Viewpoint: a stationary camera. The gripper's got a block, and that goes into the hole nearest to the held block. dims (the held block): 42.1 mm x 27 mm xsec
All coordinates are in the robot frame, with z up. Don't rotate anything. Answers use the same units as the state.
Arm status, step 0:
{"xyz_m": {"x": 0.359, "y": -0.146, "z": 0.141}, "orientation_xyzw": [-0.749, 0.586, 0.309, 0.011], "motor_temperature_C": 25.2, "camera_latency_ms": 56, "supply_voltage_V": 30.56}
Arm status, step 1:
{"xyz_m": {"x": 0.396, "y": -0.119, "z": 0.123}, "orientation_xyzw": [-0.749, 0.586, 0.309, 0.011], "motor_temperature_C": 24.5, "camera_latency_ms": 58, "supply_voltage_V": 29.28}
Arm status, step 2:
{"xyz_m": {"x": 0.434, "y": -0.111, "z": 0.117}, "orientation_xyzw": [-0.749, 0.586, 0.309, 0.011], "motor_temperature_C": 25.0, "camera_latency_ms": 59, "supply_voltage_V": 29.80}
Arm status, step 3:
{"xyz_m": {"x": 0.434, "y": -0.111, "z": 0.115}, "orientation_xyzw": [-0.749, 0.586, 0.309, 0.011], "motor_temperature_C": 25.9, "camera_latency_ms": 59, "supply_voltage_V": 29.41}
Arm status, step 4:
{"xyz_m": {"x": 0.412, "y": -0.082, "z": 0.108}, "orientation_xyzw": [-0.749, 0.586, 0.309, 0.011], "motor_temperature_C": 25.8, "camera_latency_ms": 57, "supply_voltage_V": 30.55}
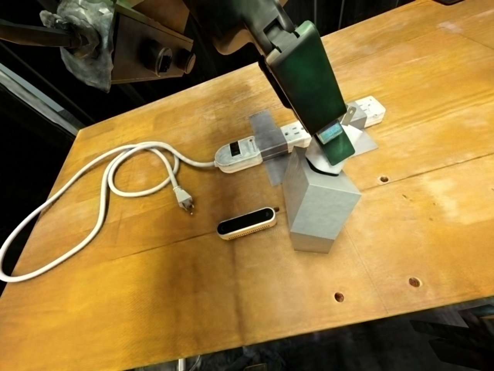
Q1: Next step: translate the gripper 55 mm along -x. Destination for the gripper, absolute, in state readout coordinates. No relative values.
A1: {"x": 0.357, "y": -0.082, "z": 0.108}
